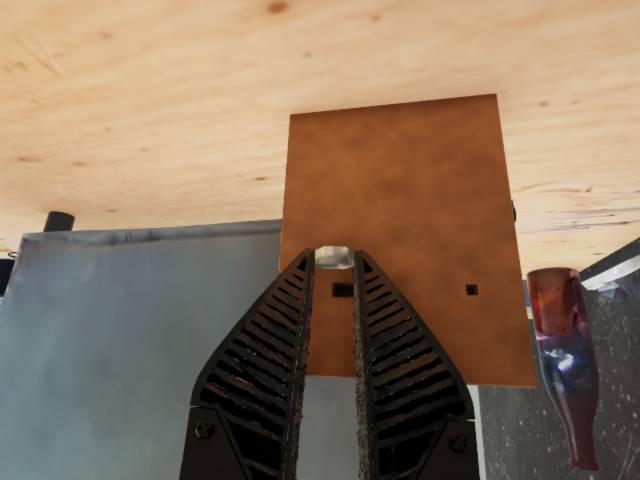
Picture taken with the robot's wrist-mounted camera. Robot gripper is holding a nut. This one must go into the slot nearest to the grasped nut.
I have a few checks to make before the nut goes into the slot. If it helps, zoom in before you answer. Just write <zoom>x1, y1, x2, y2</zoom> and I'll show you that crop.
<zoom>300, 230, 400, 330</zoom>
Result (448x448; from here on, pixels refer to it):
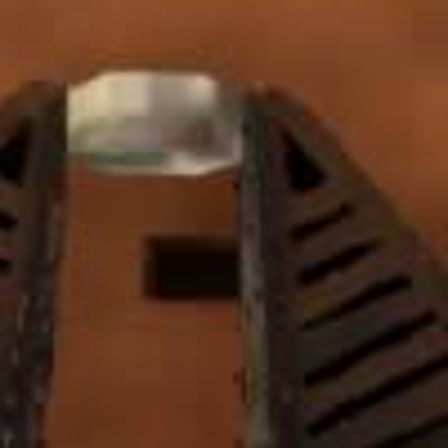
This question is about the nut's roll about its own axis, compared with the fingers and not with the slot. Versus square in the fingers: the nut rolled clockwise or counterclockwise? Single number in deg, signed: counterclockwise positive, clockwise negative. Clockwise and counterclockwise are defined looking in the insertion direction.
+1
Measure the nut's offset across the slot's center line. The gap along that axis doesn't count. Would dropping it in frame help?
Yes
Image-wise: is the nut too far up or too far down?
Too far up
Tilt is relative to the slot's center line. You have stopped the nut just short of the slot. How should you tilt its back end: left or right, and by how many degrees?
Left, 11°
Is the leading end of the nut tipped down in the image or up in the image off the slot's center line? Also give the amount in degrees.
2° up
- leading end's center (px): [153, 142]
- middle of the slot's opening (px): [213, 267]
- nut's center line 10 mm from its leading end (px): [156, 111]
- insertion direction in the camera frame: [0.20, 0.31, 0.93]
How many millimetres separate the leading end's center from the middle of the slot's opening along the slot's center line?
Can't tell exactly from nearly end-on: about 32 to 49 mm. A look from the side would settle it.
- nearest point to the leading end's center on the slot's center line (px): [155, 187]
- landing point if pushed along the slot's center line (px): [211, 231]
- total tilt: 11°
